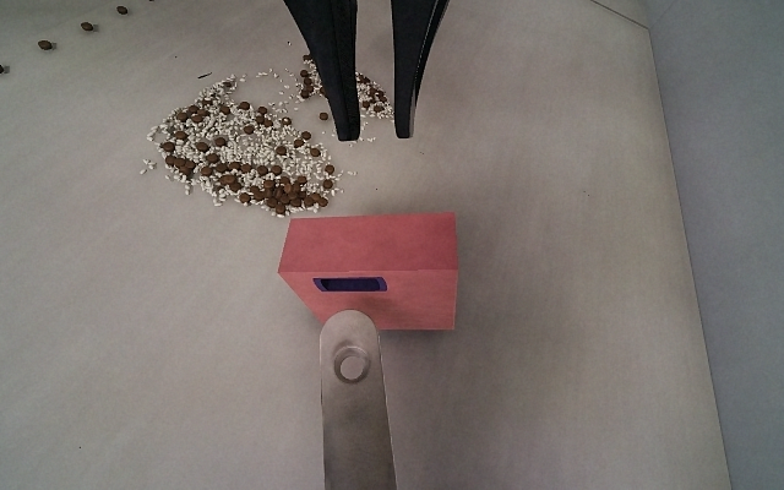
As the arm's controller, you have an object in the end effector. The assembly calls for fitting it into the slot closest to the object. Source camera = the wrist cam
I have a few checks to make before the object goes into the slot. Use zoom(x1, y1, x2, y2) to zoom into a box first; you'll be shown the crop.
zoom(160, 180, 470, 490)
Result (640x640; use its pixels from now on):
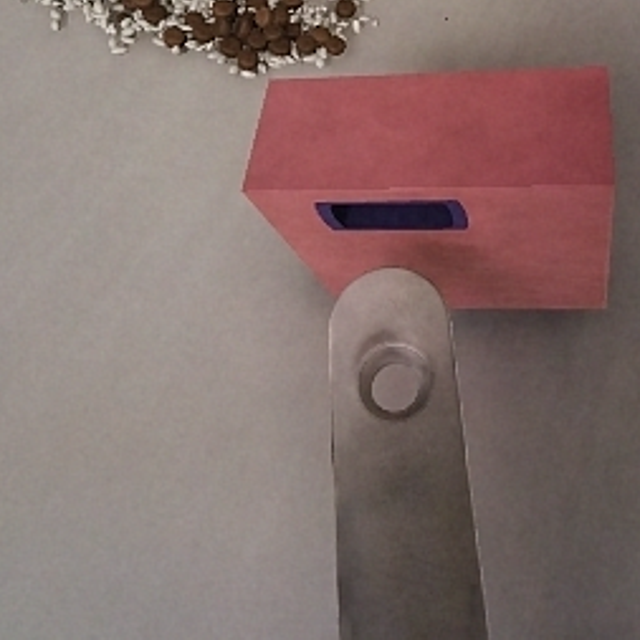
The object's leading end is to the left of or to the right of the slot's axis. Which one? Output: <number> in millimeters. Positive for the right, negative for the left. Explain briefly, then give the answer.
Leading end at [386, 271], slot at [392, 216]
Gap along the axis ≈ 12.9 mm
Pushed straight in, it lands at [393, 216]
Its miss has a component of 0.3 px to the right
Scale that way ≈ 4.59 px/mm
Offset = 0.3 / 4.59 = 0.1 mm
Answer: +0.1
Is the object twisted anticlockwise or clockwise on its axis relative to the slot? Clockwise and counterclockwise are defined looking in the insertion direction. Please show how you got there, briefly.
Across its leading end, its midline runs from [358, 274] to [413, 268]
Matched to the slot, that would run from [359, 276] to [413, 266]
So it's rolled about 11° clockwise
Answer: Clockwise
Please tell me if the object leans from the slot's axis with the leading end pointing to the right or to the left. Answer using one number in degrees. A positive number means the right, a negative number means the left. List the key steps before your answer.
Leading end at [386, 271]
50 mm back along its center line: [408, 544]
If it were straight, that would be at [353, 547]
The difference has a component of 54.4 px to the right
At about 5.8 px/mm, that's 54.4 / 5.8 = 9.4 mm
Its tail end leans asin(9.4 / 50) = 11° that way, so its leading end points to the left
Answer: -11
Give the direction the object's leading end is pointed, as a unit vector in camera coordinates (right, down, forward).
[-0.14, -0.84, 0.52]
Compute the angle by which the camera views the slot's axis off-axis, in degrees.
65°
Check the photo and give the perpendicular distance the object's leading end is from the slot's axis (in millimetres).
0.1 mm
